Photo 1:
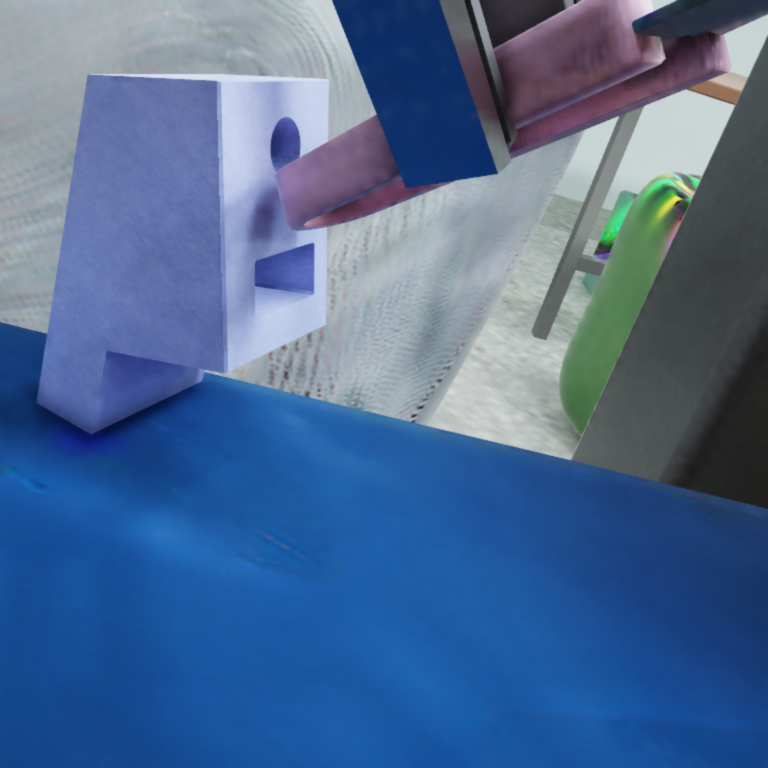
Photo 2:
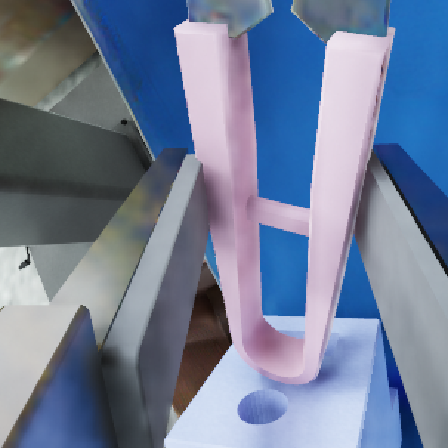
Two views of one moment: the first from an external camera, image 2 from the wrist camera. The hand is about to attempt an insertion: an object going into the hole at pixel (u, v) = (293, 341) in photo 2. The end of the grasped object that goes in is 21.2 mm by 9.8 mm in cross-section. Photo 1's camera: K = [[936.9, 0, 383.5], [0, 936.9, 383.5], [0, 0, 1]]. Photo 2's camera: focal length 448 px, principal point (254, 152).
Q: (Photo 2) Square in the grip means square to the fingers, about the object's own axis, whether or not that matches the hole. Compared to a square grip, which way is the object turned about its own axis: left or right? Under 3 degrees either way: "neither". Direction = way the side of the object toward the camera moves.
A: left
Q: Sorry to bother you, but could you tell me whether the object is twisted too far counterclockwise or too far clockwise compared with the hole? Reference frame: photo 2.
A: Clockwise
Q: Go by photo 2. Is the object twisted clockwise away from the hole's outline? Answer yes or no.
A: Yes
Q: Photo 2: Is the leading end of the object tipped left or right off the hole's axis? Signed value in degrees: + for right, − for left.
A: -6
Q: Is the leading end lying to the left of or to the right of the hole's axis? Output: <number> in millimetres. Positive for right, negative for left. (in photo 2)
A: -4
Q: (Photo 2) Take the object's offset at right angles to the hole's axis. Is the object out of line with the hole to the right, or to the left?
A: left
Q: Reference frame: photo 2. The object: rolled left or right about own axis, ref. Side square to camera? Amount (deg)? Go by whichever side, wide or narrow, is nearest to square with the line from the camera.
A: left, 20 degrees
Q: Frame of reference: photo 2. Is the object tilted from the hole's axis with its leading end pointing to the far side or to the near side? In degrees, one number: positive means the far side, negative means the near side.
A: +28
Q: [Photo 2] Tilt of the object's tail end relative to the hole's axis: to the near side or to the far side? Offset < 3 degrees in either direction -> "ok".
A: near side
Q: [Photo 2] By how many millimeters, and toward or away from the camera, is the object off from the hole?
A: 14 mm toward the camera.
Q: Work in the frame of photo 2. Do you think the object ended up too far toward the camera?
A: Yes
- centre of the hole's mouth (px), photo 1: (286, 278)
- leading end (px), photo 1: (299, 205)
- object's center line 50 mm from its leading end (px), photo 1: (515, 105)
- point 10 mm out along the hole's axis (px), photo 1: (332, 285)
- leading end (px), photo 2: (281, 361)
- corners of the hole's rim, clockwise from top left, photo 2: (260, 329), (340, 332), (332, 356), (246, 351)
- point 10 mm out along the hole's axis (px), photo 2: (288, 305)
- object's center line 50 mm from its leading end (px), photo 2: (281, 187)
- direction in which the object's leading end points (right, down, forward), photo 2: [0.03, 0.83, 0.56]
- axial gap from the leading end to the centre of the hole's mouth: 4 mm
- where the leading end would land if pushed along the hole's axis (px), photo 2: (283, 376)
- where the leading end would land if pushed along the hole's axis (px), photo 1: (281, 203)
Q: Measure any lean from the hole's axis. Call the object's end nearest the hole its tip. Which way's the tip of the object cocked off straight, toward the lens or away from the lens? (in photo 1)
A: Away
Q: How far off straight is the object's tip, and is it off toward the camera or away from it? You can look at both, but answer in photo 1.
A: 21°, away from the camera
